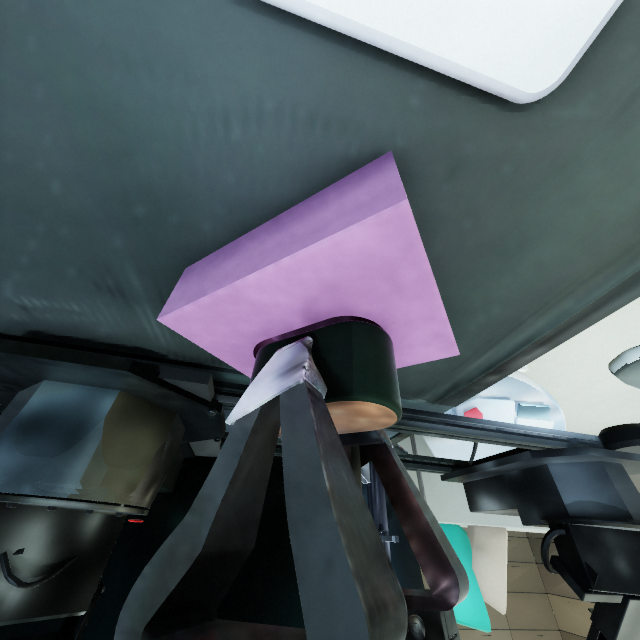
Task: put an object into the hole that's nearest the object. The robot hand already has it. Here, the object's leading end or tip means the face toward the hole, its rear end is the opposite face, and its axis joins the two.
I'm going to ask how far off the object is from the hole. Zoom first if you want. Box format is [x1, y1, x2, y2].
[170, 200, 440, 470]
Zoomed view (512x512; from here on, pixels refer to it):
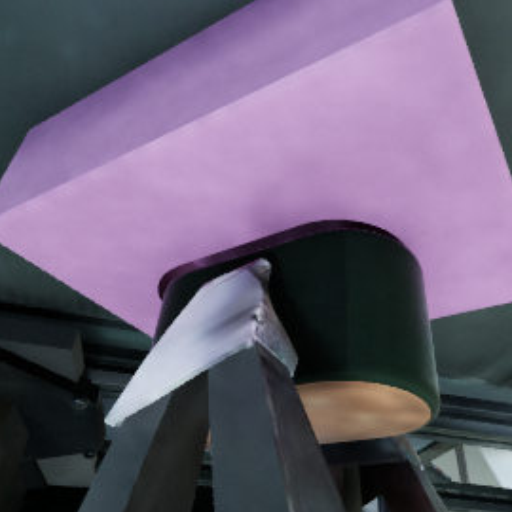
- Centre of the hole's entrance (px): (278, 285)
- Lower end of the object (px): (286, 288)
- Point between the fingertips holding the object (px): (299, 314)
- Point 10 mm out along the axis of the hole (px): (276, 319)
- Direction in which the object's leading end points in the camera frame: [0.06, -0.78, 0.63]
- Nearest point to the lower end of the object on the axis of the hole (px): (278, 292)
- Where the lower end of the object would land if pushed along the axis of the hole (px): (286, 281)

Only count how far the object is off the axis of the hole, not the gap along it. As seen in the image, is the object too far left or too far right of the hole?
Too far right

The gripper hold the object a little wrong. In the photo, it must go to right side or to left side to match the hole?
Left side

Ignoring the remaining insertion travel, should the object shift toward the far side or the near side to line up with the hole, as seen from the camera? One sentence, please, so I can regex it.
It should shift toward the far side.

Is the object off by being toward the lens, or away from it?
Toward the lens, 2.2 mm.

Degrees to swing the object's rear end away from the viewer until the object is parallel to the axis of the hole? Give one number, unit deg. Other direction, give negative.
-0.4
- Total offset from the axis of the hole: 0.0030 m
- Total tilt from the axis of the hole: 0.8 degrees
